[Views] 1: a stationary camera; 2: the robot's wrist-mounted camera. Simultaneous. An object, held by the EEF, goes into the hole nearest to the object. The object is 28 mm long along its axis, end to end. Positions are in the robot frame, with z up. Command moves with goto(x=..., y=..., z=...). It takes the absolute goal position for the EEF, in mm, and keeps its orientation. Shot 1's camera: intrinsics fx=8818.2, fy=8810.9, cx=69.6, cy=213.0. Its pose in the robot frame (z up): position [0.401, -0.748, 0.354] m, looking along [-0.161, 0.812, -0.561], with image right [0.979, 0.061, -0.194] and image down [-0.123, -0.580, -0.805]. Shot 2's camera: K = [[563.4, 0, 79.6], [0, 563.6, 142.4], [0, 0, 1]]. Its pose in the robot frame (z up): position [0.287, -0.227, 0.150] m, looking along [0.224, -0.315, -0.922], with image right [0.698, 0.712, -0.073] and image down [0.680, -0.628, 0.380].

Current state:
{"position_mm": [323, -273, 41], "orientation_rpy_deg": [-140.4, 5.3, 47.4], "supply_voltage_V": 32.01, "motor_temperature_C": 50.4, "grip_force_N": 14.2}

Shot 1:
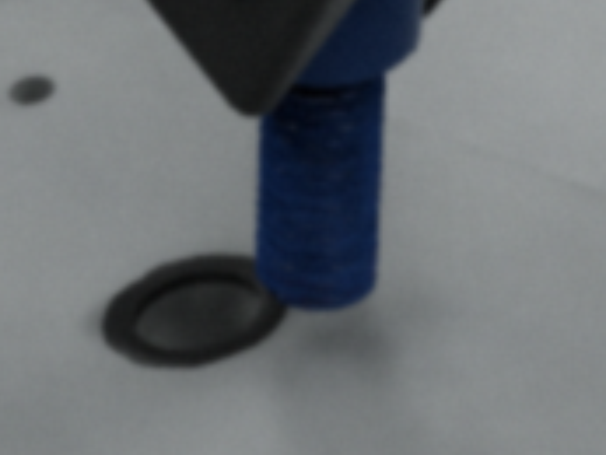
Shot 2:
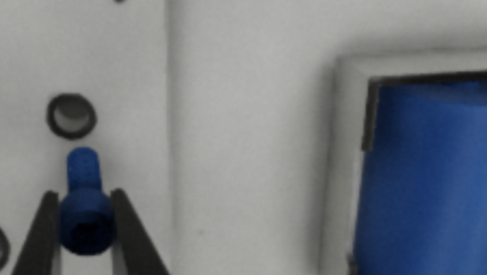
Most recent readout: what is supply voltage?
32.01 V

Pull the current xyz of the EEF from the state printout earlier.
[323, -273, 41]

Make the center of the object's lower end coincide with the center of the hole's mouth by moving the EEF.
goto(x=314, y=-269, z=36)
